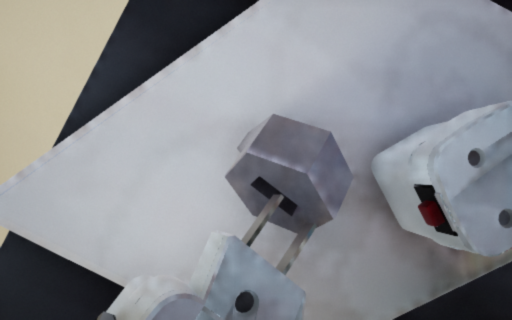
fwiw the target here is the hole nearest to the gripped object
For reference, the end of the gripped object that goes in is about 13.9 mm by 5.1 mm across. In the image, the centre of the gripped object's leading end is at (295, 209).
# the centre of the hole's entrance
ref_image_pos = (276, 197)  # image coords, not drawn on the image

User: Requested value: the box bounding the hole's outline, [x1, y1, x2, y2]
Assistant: [249, 175, 303, 216]
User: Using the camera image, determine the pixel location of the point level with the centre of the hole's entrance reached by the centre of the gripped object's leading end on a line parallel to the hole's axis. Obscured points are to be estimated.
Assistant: (297, 205)
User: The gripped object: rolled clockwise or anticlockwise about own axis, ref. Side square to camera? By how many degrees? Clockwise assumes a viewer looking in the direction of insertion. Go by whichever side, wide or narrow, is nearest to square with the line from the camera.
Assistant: clockwise, 24 deg
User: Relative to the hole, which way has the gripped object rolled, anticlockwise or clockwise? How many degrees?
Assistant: clockwise, 10 deg
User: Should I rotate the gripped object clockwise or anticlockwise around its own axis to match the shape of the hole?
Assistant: anticlockwise
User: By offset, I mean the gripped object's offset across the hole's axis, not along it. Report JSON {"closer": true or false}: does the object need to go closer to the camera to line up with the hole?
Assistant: {"closer": false}
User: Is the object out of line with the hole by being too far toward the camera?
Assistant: Yes
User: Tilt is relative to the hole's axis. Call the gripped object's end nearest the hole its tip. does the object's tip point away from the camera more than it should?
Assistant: no
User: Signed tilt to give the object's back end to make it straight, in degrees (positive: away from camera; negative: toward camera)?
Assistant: -17°
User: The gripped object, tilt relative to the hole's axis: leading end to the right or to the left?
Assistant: right
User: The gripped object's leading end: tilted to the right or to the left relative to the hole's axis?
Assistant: right
